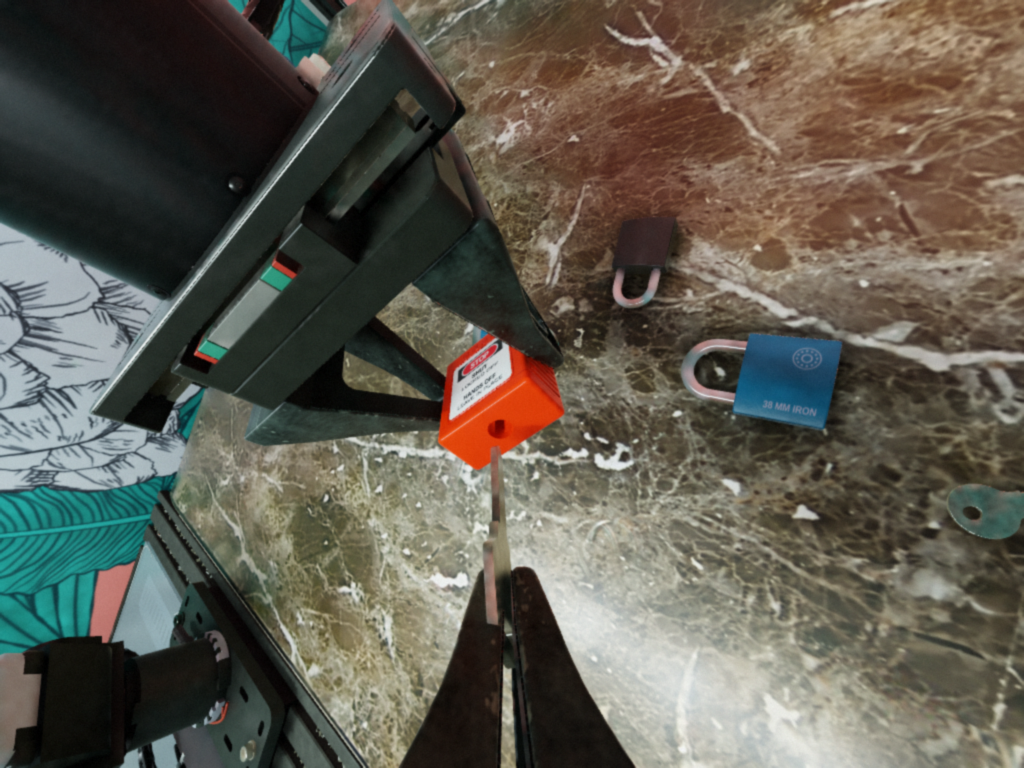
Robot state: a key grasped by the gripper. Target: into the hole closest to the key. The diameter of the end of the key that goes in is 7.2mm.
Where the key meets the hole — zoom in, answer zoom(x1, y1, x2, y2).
zoom(410, 330, 580, 500)
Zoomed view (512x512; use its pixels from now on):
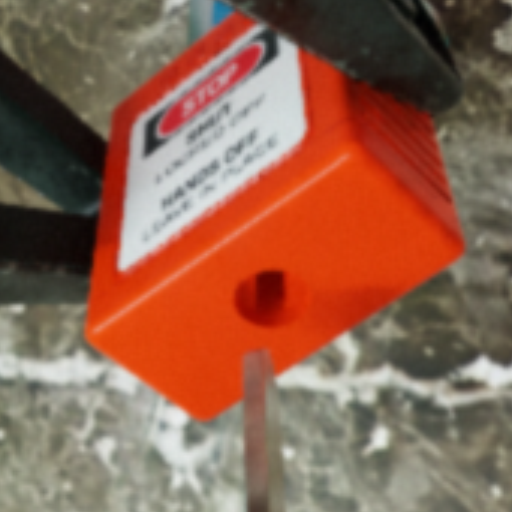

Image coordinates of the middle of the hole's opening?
[272, 299]

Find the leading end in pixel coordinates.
[260, 357]

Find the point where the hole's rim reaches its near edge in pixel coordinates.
[271, 269]

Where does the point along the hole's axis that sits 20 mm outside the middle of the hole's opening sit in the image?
[281, 443]

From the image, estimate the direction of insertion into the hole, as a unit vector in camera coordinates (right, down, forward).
[-0.07, -0.59, 0.81]

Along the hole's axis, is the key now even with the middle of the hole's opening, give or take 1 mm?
No

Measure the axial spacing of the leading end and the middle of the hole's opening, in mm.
8.7

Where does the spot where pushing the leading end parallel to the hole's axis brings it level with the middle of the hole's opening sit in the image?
[257, 299]

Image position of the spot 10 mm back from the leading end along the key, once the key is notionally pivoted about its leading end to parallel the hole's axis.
[264, 433]
